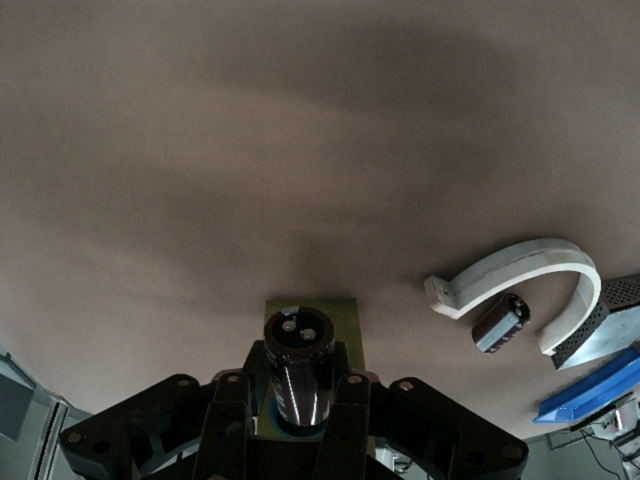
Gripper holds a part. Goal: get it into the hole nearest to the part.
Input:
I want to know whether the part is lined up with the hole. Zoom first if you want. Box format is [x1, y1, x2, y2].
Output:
[190, 260, 390, 460]
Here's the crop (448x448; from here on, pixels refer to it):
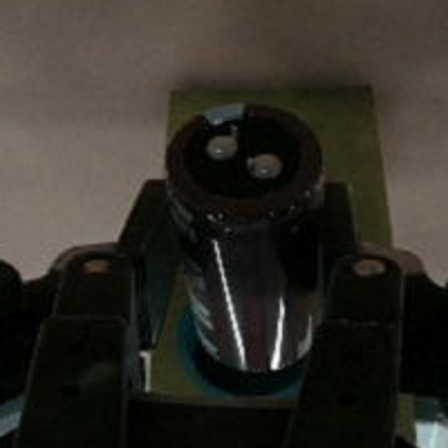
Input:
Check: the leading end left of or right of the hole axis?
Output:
Right
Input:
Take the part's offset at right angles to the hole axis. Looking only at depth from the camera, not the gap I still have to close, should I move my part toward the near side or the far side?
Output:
Toward the near side.
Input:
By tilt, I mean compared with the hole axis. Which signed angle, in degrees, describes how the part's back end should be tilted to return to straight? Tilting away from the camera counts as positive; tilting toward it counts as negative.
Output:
-12°
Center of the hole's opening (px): (251, 335)
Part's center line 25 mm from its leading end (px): (253, 263)
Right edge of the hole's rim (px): (317, 326)
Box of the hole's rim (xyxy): [184, 275, 318, 397]
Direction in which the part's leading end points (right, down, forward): [0.02, 0.87, 0.50]
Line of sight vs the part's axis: 31 degrees
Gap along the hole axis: 3.1 mm
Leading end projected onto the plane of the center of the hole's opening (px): (259, 324)
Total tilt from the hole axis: 12 degrees
